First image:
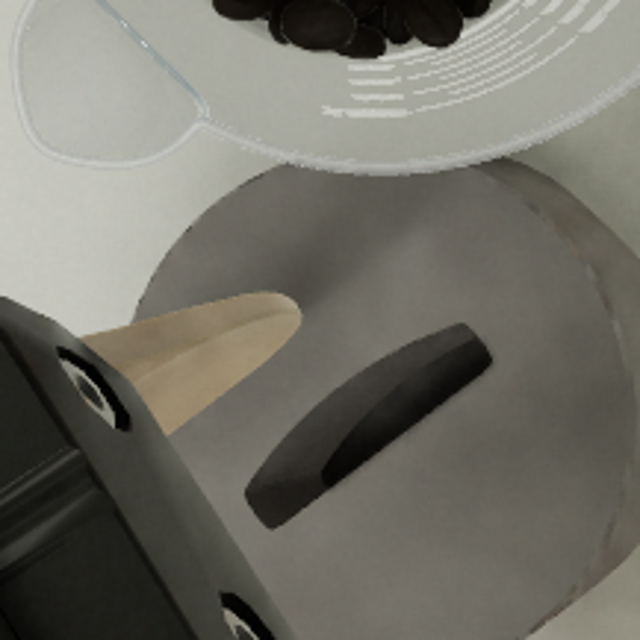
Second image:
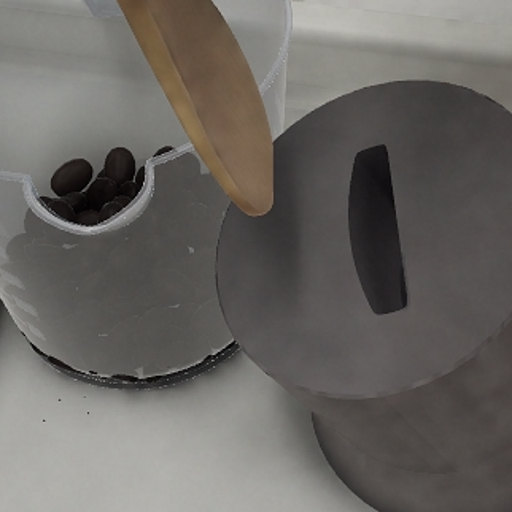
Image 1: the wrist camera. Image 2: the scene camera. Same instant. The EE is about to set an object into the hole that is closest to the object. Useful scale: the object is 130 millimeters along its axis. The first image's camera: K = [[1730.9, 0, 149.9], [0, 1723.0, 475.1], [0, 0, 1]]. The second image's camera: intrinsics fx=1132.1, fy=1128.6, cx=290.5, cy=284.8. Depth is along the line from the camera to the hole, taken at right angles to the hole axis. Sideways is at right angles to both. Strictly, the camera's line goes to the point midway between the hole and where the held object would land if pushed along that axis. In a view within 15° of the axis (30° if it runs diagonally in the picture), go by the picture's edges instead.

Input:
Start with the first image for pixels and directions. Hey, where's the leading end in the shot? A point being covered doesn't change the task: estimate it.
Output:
(212, 389)
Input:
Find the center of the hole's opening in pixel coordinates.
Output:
(357, 420)
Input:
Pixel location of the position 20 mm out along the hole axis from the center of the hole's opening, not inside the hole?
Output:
(300, 430)
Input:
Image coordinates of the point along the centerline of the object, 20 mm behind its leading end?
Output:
(155, 390)
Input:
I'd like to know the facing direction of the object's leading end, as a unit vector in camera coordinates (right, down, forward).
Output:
[0.30, -0.05, 0.95]
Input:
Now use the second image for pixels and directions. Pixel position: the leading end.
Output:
(268, 179)
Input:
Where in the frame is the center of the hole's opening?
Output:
(373, 228)
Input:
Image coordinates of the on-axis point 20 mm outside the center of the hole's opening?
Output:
(330, 173)
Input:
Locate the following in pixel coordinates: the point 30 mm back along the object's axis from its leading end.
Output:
(186, 51)
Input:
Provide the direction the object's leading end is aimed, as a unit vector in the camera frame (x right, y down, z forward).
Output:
[0.37, 0.53, 0.76]
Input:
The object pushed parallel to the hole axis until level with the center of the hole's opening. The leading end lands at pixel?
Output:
(333, 254)
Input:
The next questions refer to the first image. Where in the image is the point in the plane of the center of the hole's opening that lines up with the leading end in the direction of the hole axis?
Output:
(300, 380)
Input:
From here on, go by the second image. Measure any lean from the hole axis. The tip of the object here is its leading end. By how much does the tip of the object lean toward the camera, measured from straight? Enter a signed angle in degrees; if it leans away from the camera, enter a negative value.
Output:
4.7°
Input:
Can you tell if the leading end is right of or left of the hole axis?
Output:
Left
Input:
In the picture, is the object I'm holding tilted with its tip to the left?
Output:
Yes
